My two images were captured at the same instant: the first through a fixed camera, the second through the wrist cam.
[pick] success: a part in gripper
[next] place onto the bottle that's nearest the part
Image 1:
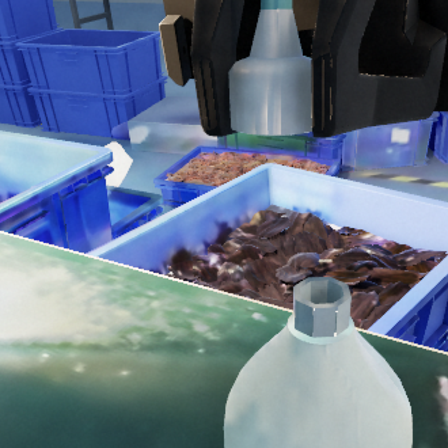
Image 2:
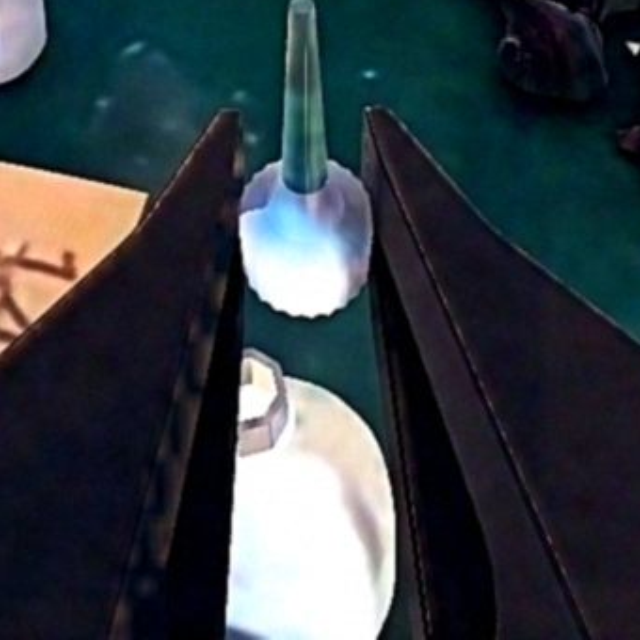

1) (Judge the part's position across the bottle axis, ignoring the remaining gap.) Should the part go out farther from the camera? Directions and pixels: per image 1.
No
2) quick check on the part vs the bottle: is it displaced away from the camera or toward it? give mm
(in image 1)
away from the camera, 1.9 mm
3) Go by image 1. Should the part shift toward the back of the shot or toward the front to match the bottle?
Toward the front
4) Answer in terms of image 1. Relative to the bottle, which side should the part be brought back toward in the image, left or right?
Right
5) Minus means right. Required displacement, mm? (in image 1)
-9.3 mm
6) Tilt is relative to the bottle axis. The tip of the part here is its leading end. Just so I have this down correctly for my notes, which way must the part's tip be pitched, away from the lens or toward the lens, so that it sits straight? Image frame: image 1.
Away
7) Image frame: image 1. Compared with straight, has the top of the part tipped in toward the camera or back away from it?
It has tipped 8 degrees back away from the camera.
